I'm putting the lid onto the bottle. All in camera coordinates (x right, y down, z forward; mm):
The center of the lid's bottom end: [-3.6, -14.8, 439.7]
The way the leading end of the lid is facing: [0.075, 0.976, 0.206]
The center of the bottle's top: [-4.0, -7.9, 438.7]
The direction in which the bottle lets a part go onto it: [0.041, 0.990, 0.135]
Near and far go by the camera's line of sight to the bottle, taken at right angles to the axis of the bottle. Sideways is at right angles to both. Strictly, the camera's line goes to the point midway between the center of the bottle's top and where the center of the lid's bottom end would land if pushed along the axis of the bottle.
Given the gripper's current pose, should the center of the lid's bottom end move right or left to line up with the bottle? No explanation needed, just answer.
Left

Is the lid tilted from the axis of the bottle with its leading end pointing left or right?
Right

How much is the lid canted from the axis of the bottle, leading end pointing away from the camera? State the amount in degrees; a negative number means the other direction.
4

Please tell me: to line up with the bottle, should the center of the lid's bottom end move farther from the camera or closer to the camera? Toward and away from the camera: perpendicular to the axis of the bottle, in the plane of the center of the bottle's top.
Closer
